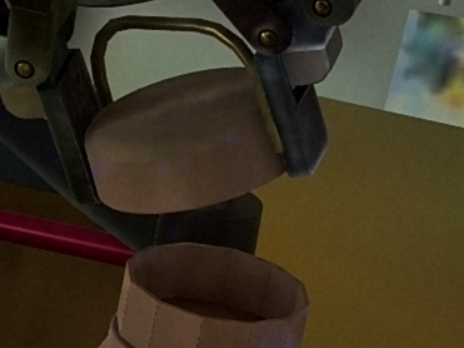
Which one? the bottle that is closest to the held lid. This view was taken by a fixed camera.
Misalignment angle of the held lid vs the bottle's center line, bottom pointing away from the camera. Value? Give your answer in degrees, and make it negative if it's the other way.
1
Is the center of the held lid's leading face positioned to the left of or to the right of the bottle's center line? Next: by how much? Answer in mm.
10.7 mm left
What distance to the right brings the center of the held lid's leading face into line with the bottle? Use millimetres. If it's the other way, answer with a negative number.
10.7
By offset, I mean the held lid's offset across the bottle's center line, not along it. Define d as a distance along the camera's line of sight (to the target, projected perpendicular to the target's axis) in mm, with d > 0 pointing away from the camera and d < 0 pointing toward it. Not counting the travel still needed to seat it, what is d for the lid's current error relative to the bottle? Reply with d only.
-3.3
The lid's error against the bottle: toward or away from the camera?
Toward
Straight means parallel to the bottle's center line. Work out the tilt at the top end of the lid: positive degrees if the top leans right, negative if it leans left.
-25°
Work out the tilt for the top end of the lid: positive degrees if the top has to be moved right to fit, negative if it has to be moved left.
+25°
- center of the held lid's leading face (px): x=202, y=169
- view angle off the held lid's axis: 70 deg
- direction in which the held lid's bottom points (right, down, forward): [0.21, 0.90, 0.38]
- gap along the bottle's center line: 34.2 mm
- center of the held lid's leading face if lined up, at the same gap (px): x=241, y=172
